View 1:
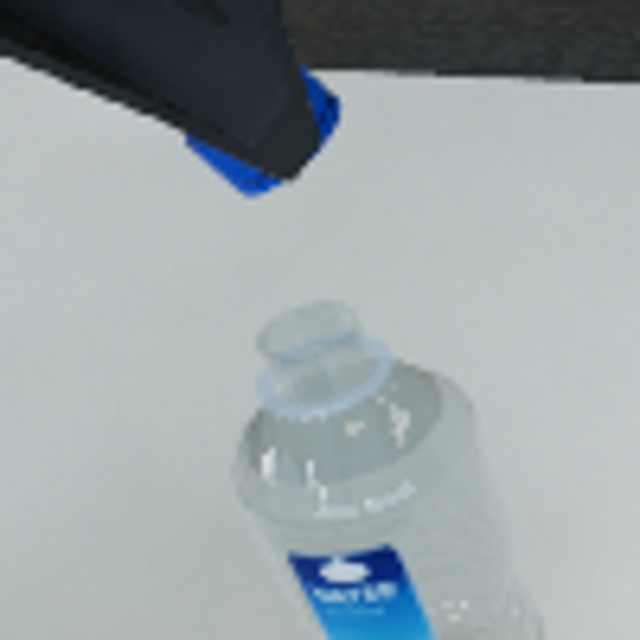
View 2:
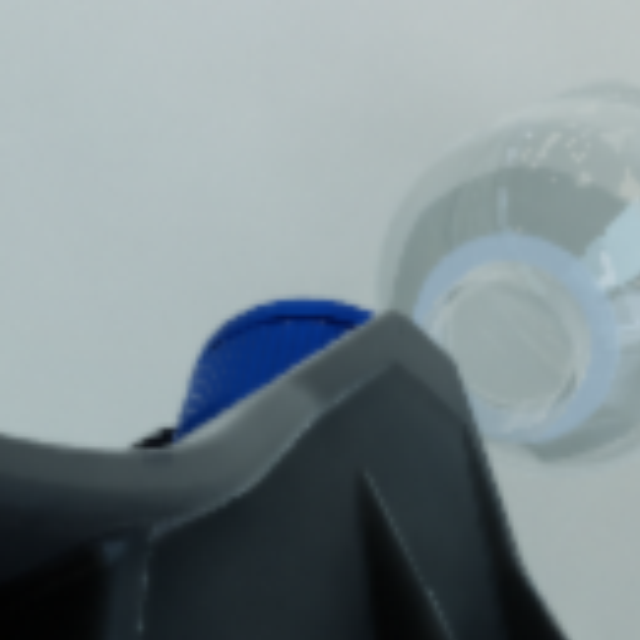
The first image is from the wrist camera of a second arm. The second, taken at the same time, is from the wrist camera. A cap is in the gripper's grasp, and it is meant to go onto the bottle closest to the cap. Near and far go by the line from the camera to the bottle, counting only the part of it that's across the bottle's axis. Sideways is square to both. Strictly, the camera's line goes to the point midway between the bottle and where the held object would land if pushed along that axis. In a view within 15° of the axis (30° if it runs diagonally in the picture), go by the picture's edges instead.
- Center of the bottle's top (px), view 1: (307, 330)
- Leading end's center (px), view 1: (290, 146)
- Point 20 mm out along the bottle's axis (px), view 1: (277, 259)
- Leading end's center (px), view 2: (319, 400)
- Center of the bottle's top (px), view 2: (494, 362)
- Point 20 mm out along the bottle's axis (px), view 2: (460, 407)
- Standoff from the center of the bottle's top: 42.3 mm
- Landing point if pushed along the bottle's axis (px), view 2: (421, 308)
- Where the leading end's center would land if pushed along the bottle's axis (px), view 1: (351, 302)
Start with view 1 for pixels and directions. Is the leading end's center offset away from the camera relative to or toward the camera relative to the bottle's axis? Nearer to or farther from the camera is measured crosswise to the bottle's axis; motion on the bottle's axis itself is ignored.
Away
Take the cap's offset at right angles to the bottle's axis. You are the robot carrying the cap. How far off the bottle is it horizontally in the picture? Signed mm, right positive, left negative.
+11.5 mm
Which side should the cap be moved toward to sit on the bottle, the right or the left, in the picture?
left
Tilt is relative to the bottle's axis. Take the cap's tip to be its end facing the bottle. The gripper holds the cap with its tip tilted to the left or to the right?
The tip is tilted to the right.
